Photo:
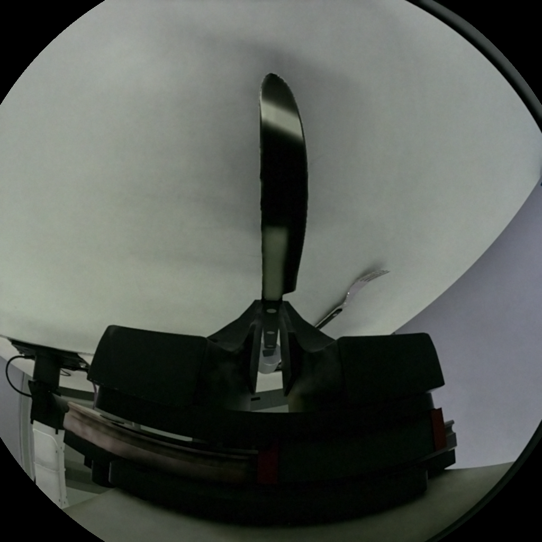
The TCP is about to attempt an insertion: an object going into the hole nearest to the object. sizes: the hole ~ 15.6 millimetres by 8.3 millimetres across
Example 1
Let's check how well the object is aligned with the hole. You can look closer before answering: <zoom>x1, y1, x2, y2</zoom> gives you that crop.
<zoom>220, 280, 320, 380</zoom>
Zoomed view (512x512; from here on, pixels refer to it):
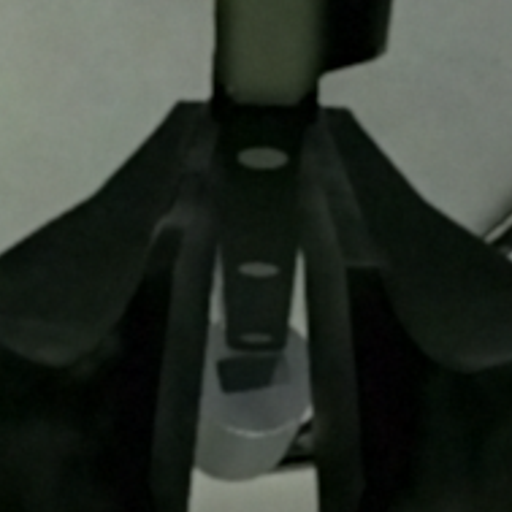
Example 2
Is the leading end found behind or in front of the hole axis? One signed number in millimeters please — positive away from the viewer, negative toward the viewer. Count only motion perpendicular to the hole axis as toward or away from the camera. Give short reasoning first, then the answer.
Leading end at (255, 341), hole at (253, 371)
Gap along the axis ≈ 2.2 mm
Pushed straight in, it lands at (254, 344)
Its miss has a component of 26.1 px away from the viewer
Scale that way ≈ 4.27 px/mm
Offset = 26.1 / 4.27 = 6.1 mm
Answer: 6.1
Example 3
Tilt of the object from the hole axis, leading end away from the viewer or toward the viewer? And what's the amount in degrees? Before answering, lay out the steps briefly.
If it were straight, the object would be seen about 22° from end-on
It's seen about 15° from end-on
Its back end leans 22 - 15 = 7° toward the viewer, so its leading end points away from the viewer
Answer: 7 degrees away
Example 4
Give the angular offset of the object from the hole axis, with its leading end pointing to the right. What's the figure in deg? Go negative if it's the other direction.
4
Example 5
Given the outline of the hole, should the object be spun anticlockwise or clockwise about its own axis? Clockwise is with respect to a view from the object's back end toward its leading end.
Anticlockwise
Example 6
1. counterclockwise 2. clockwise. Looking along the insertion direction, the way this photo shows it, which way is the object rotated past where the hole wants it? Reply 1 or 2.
2
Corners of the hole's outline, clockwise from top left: (213, 359), (284, 348), (293, 383), (221, 395)
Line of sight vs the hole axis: 20 degrees
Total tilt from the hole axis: 9 degrees
